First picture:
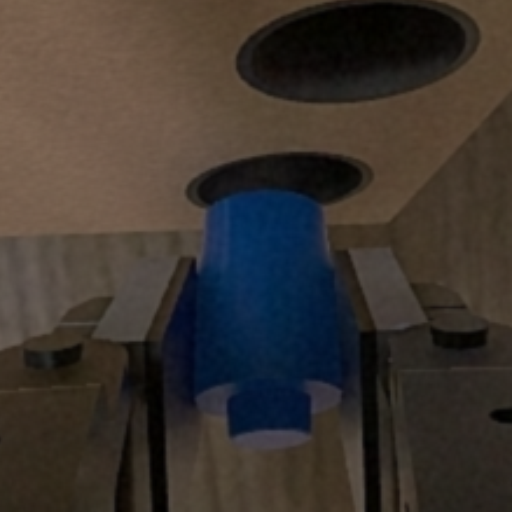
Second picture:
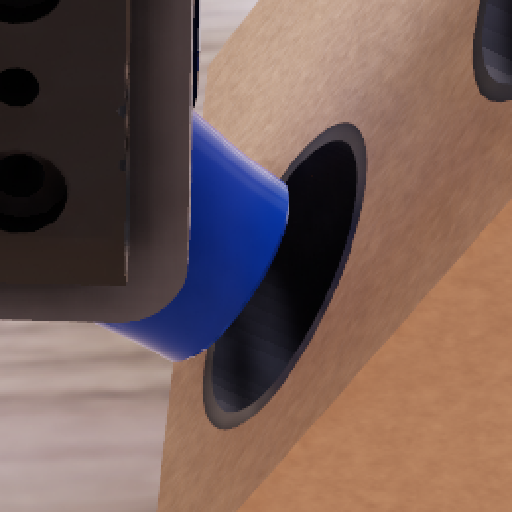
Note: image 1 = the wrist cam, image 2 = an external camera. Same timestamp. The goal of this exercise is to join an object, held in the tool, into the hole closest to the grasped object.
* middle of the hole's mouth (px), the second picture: (283,275)
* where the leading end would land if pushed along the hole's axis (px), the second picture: (261,287)
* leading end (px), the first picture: (264,214)
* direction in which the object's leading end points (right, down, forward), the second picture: [0.80, 0.51, 0.31]
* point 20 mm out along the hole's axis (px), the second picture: (35,165)

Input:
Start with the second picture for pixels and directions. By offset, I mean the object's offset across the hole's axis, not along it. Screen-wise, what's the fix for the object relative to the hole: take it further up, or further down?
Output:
Take it further up on the screen.

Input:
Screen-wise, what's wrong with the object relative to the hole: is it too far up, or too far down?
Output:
It's too far down on the screen.
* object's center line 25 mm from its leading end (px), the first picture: (269,411)
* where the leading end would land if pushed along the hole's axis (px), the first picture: (262,194)
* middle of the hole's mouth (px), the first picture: (280,185)
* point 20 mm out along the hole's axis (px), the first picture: (295,344)

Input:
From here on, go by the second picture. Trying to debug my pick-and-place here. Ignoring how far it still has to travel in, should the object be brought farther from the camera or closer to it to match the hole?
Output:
Closer

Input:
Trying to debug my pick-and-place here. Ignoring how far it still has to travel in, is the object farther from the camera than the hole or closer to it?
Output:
Farther
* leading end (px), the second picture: (229,272)
